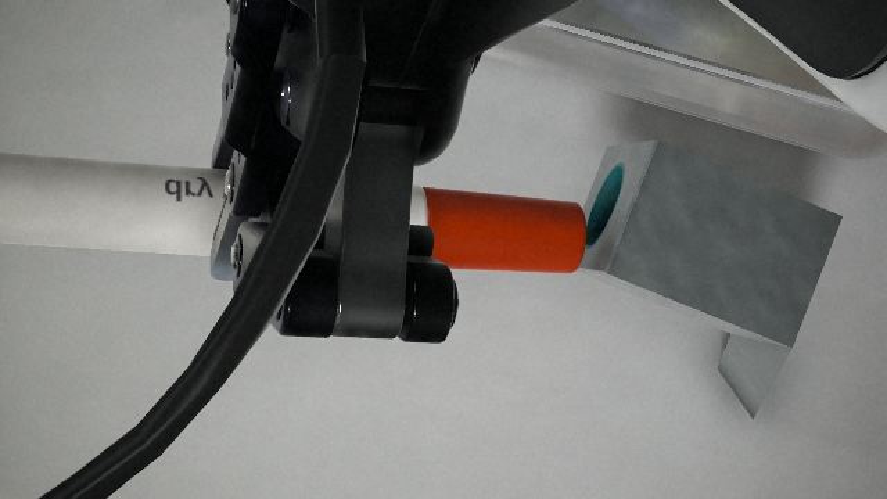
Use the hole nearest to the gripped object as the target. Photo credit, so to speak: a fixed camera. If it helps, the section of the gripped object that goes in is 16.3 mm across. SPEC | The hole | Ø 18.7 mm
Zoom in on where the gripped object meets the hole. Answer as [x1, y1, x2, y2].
[410, 70, 720, 380]
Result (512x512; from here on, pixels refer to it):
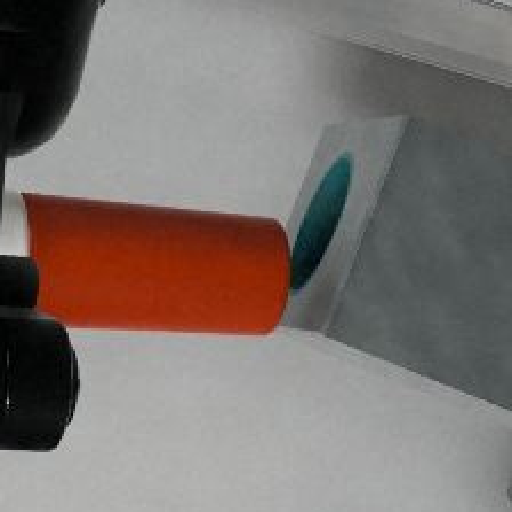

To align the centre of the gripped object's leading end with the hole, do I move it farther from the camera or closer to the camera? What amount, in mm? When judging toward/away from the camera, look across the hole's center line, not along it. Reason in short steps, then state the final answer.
Leading end at (271, 277), hole at (319, 224)
Gap along the axis ≈ 5.3 mm
Pushed straight in, it lands at (308, 292)
Its miss has a component of 16.1 px closer to the camera
Scale that way ≈ 1.8 px/mm
Offset = 16.1 / 1.8 = 8.9 mm
So: 8.9 mm farther

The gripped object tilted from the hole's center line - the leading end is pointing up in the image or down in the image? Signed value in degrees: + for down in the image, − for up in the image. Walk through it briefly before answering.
Leading end at (271, 277)
20 mm back along its center line: (124, 266)
If it were straight, that would be at (130, 219)
The difference has a component of 45.1 px down in the image
At about 7.84 px/mm, that's 45.1 / 7.84 = 5.8 mm
Its back end leans asin(5.8 / 20) = 17° that way, so its leading end points up in the image
So: -17

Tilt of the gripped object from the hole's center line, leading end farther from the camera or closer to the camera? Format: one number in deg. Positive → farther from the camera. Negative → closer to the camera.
8

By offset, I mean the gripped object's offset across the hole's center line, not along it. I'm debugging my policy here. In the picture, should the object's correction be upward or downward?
Upward

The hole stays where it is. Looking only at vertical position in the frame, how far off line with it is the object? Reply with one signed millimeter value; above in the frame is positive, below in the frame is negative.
-8.7 mm
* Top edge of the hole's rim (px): (346, 158)
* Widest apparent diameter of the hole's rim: 142 px
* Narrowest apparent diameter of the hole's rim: 33 px
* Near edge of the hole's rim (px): (335, 229)
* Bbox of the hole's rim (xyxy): [288, 158, 350, 289]
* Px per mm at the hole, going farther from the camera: 1.8
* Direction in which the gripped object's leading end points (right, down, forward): [0.96, 0.06, 0.28]
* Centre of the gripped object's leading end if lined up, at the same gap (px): (282, 209)
